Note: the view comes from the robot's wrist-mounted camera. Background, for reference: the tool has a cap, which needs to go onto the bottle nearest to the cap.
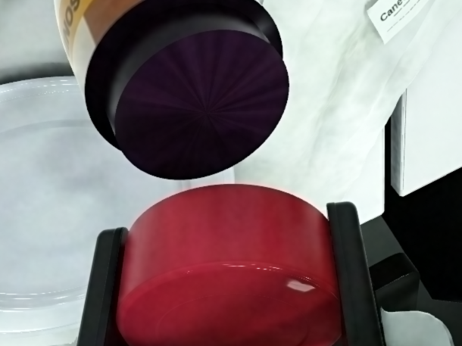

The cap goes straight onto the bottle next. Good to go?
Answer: Not yet. Swing the cap's rear end 20° right and 7° away from the camera, pivoting on its leading end. Shift the cap 9.8 mm right and 22.6 mm towards the camera. Then push it straight on.

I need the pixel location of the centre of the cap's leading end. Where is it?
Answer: (231, 253)

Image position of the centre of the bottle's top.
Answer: (206, 113)

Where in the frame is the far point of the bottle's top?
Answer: (231, 167)

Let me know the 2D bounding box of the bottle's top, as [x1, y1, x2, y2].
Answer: [113, 29, 289, 180]

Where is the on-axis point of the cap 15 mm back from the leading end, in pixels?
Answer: (232, 309)

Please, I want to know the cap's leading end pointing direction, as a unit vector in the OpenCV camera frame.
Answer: [-0.03, -0.75, 0.66]

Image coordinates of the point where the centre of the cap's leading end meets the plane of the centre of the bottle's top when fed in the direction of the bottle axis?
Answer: (199, 187)
